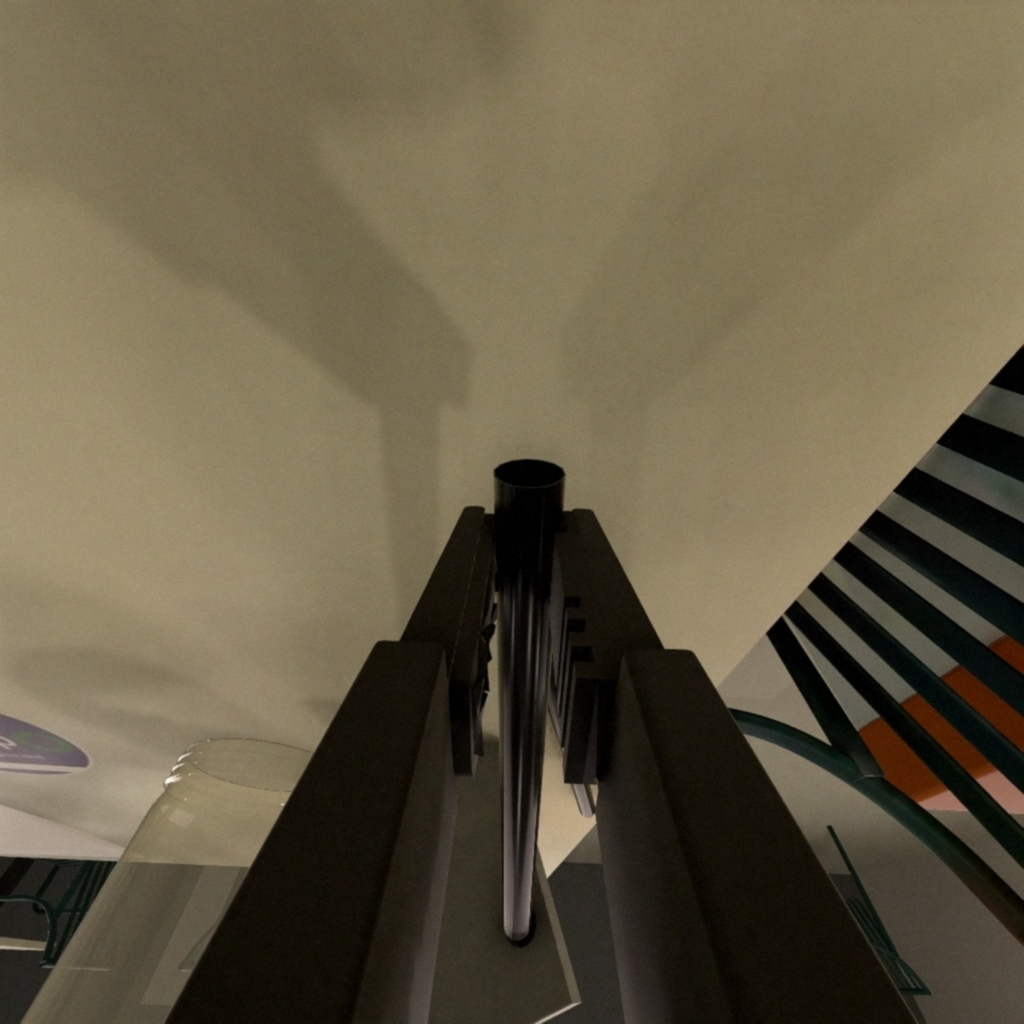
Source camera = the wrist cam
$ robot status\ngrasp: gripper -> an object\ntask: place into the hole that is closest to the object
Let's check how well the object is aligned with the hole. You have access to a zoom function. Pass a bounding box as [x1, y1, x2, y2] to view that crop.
[450, 840, 570, 960]
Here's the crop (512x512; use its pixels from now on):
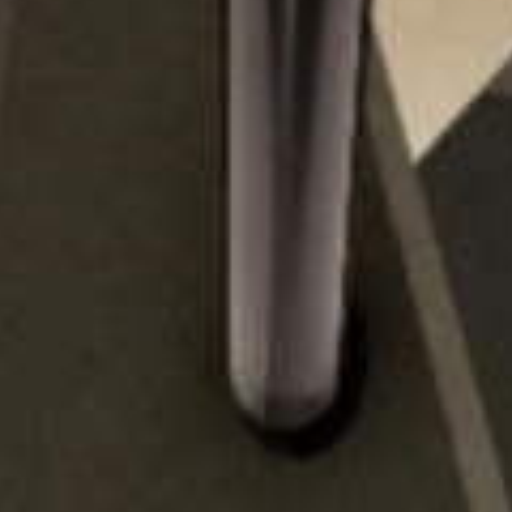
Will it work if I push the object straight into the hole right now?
No. Swing the object's tail end 12° left and 10° toward the bottom of the picture, pivoting on its leading end. Then push it straight in.
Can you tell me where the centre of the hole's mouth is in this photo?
(295, 351)
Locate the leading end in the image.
(285, 342)
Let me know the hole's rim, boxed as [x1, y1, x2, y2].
[225, 249, 365, 459]
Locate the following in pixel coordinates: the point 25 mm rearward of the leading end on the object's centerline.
(288, 241)
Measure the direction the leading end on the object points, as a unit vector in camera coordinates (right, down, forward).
[0.00, 0.87, 0.49]
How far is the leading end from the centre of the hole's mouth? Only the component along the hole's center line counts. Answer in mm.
Hard to tell from nearly end-on: about 0 to 8 mm. A side view would settle it.
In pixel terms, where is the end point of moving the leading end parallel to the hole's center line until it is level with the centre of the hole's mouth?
(289, 344)
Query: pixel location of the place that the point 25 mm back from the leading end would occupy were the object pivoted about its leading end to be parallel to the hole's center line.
(227, 309)
